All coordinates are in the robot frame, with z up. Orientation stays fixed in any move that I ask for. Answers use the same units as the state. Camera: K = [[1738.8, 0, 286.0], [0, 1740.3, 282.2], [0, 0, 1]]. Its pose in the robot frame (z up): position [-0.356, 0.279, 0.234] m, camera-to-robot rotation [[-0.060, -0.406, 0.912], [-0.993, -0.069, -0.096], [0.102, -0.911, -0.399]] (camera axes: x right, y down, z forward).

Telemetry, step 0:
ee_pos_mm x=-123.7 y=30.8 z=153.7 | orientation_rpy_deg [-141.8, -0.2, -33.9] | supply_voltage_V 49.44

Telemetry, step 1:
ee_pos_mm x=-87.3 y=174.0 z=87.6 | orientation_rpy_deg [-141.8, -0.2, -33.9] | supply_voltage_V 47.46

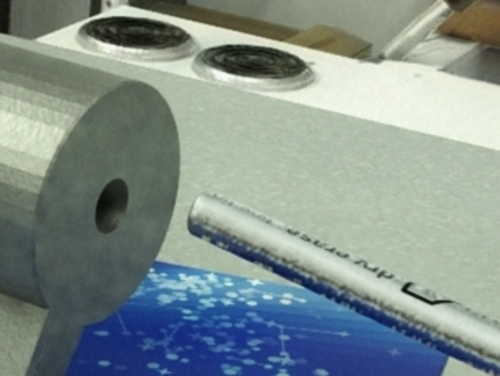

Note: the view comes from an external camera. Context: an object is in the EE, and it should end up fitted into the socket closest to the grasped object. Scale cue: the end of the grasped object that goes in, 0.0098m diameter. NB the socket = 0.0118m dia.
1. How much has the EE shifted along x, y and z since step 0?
x=36.4 y=143.2 z=-66.1

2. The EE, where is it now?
x=-87.3 y=174.0 z=87.6

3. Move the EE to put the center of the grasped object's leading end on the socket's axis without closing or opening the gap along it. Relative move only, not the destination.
x=-2.7 y=1.8 z=-3.3

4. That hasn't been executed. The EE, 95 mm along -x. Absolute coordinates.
x=-182.3 y=174.0 z=87.6
